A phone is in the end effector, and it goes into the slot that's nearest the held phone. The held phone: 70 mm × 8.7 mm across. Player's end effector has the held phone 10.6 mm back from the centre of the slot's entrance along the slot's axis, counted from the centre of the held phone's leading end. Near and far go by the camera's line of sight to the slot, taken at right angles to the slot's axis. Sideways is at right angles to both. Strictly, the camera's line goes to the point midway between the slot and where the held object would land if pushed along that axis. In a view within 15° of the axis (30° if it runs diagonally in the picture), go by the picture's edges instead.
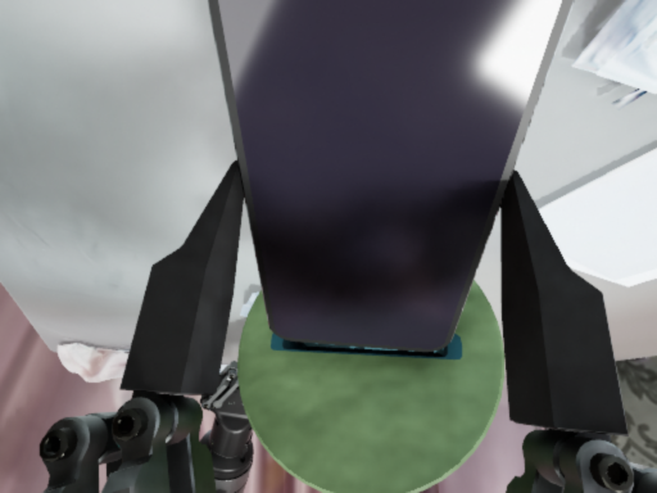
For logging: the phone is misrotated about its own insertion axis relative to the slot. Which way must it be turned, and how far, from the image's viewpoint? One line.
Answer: clockwise 2 degrees

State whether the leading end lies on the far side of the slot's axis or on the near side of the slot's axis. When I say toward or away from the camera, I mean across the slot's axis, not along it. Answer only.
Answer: near side

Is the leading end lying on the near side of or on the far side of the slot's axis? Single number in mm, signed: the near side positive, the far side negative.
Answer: 1.9

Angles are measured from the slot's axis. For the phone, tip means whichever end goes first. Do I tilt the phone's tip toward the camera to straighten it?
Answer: No.

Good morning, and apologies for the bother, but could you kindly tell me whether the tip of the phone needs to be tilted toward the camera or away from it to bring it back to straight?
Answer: Away

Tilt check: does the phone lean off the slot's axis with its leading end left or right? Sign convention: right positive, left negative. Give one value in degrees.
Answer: -18

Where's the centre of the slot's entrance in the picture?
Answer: [361, 341]

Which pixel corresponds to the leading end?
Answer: [357, 339]

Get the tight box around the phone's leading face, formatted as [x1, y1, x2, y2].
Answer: [280, 325, 437, 354]

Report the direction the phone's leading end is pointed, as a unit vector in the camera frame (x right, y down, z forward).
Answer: [0.01, 0.75, 0.66]

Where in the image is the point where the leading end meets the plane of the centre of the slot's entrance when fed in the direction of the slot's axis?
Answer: [361, 346]

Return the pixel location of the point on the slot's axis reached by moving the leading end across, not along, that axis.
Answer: [357, 334]
